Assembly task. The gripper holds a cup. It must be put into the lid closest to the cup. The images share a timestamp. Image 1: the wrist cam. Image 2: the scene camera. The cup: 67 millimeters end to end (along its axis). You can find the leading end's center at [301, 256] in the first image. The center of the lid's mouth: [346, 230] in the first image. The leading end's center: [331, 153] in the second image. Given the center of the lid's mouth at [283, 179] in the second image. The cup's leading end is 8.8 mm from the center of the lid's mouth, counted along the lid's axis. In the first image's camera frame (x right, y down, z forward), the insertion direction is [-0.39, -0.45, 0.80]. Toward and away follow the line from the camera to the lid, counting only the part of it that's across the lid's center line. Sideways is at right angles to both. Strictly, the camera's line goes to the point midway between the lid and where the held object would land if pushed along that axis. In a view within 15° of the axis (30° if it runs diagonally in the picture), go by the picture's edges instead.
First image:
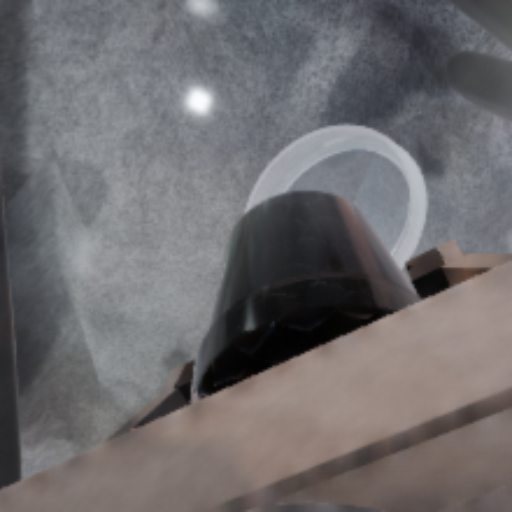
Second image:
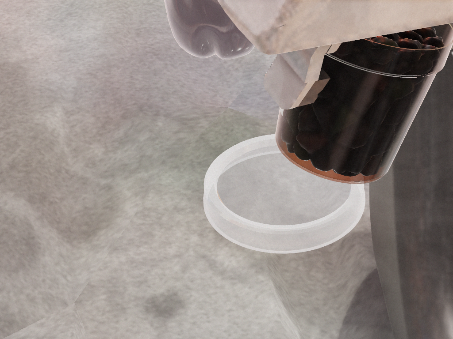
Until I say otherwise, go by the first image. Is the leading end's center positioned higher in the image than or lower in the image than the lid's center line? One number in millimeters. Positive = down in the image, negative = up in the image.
17.2

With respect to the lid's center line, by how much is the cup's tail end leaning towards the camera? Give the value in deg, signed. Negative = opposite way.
9

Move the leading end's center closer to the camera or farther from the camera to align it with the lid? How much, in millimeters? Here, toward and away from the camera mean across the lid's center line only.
Farther, 13.2 mm

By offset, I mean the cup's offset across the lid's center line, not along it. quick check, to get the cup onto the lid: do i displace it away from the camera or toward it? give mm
away from the camera, 13.2 mm

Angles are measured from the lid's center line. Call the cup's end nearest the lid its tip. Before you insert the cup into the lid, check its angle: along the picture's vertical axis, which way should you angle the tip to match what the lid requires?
Down

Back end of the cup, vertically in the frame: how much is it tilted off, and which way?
17°, down
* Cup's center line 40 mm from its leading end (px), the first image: [315, 337]
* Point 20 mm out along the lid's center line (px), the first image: [375, 255]
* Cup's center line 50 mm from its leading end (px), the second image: [365, 49]
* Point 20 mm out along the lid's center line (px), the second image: [282, 142]
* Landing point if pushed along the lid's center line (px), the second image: [331, 169]
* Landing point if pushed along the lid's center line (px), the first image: [290, 245]

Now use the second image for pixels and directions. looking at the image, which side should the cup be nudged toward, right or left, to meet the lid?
left
